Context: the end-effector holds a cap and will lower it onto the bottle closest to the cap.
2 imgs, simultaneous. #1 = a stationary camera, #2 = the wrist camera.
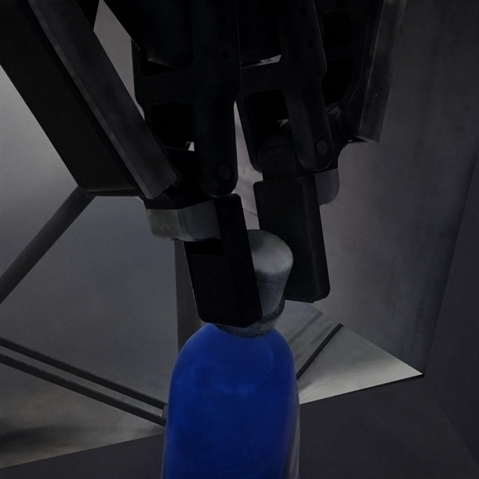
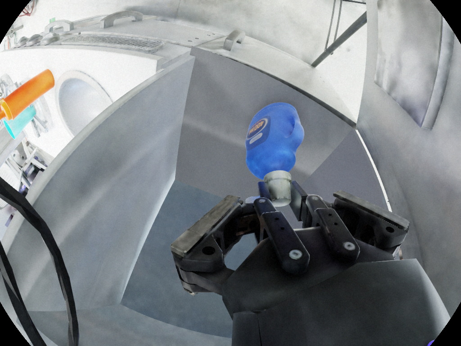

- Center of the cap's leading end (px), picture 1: [239, 307]
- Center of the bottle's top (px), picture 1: [235, 340]
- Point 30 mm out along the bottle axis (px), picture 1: [237, 267]
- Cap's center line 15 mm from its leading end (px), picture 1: [253, 273]
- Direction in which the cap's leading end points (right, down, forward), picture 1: [-0.27, 0.72, 0.64]
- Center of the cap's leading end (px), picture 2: [277, 177]
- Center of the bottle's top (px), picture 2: [271, 174]
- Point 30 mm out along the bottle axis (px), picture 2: [269, 199]
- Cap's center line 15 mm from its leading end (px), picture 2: [278, 192]
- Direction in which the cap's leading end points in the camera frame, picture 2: [0.03, -0.85, 0.53]
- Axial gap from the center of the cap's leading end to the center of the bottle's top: 7.6 mm
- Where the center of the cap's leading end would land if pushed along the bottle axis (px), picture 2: [277, 171]
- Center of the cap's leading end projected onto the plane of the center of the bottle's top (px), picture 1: [238, 324]
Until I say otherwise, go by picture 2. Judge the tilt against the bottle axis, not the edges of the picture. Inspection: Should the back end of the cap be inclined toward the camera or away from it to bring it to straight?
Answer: The back end should be inclined 12° toward the camera.
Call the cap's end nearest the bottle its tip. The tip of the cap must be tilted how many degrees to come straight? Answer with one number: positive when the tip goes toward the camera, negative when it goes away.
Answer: -12°
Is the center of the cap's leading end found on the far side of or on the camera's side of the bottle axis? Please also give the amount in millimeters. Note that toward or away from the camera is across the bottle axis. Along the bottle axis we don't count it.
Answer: 4.1 mm to the camera's side
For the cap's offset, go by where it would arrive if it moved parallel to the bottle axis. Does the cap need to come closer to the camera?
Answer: No.
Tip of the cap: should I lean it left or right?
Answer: Right.
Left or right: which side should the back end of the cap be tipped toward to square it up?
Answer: Left
